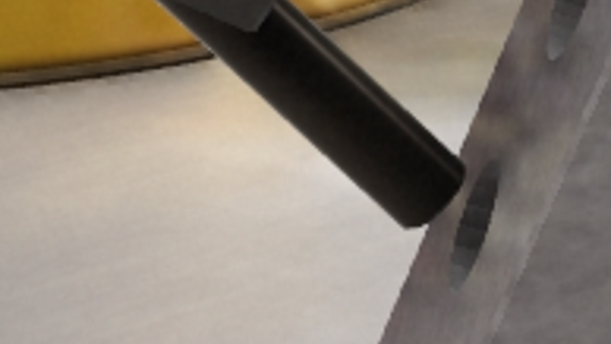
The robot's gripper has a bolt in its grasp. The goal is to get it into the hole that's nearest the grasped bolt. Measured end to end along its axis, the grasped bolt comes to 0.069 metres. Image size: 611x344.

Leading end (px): x=436, y=198
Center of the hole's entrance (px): x=473, y=224
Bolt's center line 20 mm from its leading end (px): x=287, y=60
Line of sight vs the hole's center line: 78 degrees
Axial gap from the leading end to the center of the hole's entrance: 3.5 mm
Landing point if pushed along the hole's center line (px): x=471, y=209
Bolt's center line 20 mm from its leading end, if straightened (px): x=237, y=134
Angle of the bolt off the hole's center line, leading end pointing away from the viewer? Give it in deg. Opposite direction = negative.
11
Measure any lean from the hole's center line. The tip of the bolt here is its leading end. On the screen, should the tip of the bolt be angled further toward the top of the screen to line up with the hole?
Yes
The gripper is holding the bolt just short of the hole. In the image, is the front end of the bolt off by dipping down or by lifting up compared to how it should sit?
down
